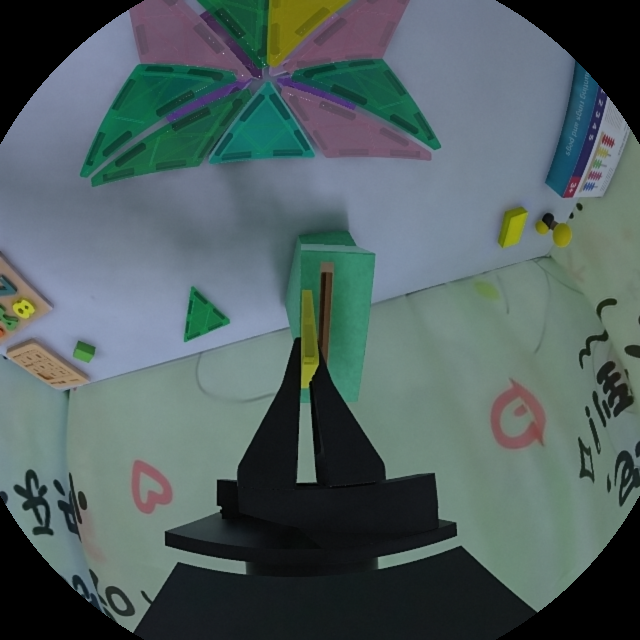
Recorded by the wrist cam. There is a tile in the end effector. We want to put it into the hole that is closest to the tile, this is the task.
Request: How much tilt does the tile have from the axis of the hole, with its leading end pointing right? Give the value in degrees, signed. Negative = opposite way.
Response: 1

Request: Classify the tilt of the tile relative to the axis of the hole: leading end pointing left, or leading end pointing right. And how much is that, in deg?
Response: Right, 1 degree

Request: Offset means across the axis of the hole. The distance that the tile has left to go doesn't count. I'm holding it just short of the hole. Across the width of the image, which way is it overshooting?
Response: To the left.

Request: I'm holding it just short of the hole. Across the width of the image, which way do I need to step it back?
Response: To the right.

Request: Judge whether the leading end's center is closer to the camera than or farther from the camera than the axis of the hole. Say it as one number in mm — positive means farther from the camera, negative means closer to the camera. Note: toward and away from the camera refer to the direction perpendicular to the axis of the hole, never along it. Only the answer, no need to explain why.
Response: 4.6

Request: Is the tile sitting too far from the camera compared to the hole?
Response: Yes

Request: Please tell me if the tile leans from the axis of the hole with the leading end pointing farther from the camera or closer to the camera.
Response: Closer

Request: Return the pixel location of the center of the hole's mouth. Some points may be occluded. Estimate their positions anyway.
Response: [324, 325]

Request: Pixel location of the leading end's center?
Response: [305, 342]

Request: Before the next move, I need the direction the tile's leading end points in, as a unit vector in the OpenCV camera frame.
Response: [-0.06, -0.42, 0.90]

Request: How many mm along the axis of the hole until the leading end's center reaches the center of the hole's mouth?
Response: 12.3 mm

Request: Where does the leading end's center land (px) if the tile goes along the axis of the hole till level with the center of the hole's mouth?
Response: [305, 334]

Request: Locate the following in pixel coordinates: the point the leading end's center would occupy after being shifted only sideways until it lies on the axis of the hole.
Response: [325, 333]

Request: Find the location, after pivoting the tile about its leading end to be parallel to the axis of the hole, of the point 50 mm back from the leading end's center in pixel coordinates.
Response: [307, 390]

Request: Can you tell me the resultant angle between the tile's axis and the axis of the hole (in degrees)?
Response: 4 degrees
